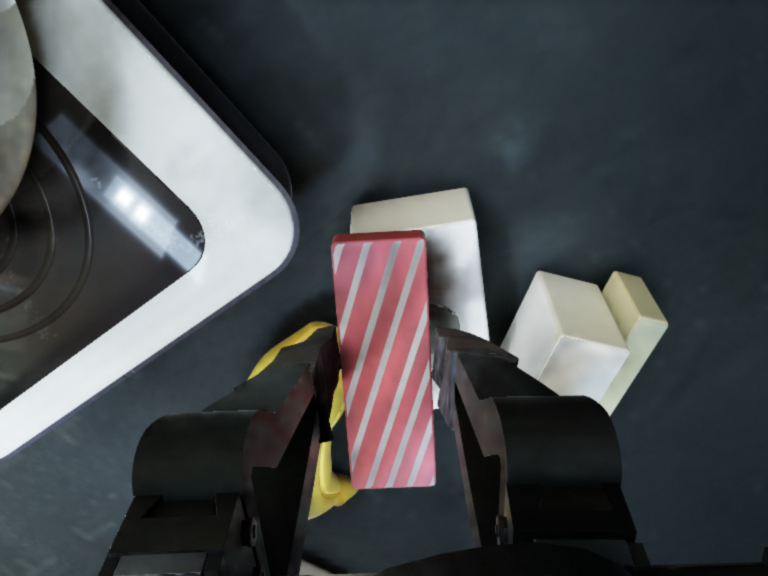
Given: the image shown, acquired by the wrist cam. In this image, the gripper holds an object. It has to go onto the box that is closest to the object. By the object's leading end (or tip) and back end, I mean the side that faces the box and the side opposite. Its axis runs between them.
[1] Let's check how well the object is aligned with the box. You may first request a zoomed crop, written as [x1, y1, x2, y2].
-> [190, 220, 530, 560]
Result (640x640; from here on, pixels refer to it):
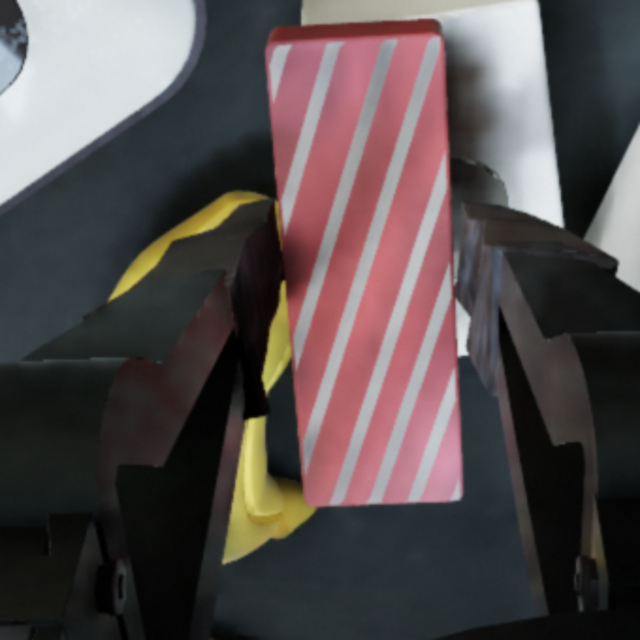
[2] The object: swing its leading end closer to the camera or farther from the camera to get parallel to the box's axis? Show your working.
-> If it were straight, the object would be seen about 40° from end-on
It's seen about 24° from end-on
Its back end leans 40 - 24 = 16° closer to the camera, so its leading end points farther from the camera
=> closer
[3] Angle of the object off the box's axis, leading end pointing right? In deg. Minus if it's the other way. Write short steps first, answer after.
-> Leading end at (370, 260)
10 mm back along its center line: (369, 288)
If it were straight, that would be at (371, 304)
The difference has a component of 0.4 px left
At about 6.83 px/mm, that's 0.4 / 6.83 = 0.1 mm
Its back end leans asin(0.1 / 10) = 1° that way, so its leading end points right
=> 1
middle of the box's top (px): (451, 207)
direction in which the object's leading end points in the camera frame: [0.02, -0.31, 0.95]
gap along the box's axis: 12.5 mm
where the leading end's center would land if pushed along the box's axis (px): (370, 210)
